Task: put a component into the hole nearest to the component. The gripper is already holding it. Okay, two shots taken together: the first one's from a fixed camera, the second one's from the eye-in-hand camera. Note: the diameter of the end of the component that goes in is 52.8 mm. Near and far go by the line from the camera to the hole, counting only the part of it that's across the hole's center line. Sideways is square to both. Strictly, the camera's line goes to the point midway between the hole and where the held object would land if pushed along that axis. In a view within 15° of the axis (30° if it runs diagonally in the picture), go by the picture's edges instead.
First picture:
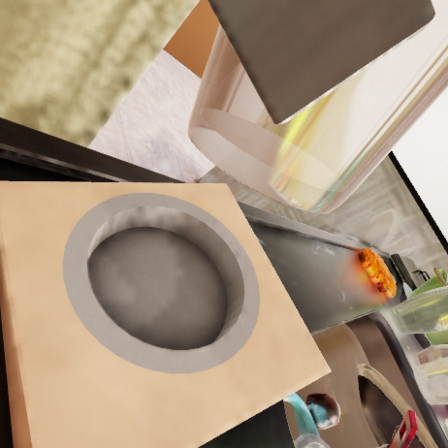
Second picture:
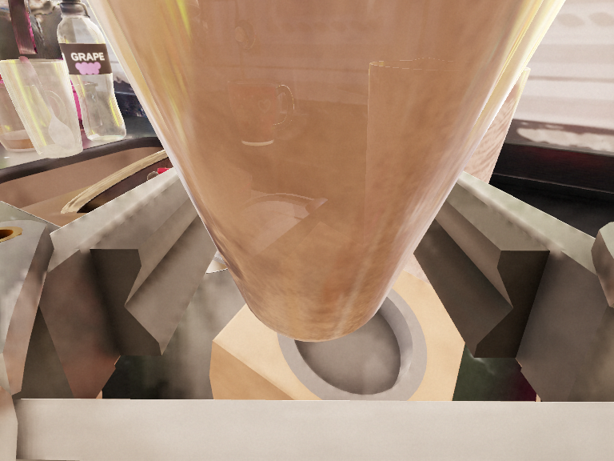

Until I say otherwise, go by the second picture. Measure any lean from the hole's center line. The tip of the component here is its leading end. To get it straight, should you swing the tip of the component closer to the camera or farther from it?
closer
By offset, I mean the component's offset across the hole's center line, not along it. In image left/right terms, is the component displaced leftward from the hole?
Yes
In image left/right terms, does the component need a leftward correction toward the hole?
No
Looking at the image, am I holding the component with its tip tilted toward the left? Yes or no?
No
